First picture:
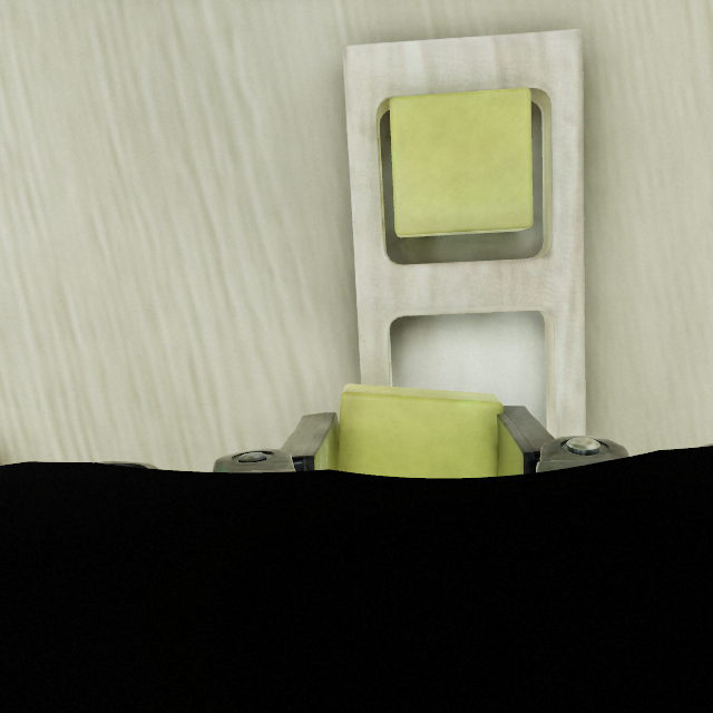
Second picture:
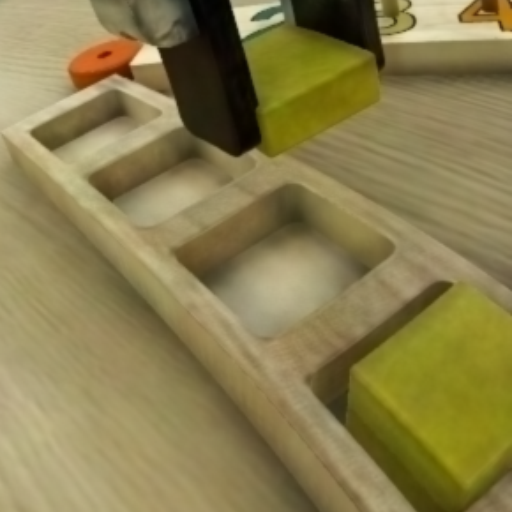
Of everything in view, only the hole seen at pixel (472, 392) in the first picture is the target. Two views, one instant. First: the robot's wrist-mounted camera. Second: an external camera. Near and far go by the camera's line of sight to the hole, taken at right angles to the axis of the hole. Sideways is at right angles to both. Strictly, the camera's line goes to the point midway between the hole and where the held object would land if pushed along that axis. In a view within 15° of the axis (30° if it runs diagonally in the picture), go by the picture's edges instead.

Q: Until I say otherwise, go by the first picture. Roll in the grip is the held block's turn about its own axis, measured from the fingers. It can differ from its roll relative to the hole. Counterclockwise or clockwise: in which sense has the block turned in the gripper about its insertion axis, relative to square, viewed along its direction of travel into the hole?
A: Clockwise
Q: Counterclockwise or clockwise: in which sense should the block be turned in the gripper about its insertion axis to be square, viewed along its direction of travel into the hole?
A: Counterclockwise
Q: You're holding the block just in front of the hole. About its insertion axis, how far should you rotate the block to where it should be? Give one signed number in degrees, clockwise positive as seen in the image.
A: -6°
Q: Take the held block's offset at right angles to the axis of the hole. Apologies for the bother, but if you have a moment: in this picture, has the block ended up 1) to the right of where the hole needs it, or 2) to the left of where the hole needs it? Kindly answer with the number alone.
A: 2
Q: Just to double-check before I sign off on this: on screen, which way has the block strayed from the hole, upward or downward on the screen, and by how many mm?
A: Downward, 10.1 mm
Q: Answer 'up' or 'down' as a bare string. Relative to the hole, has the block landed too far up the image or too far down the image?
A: down
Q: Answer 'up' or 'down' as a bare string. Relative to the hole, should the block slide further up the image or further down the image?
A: up
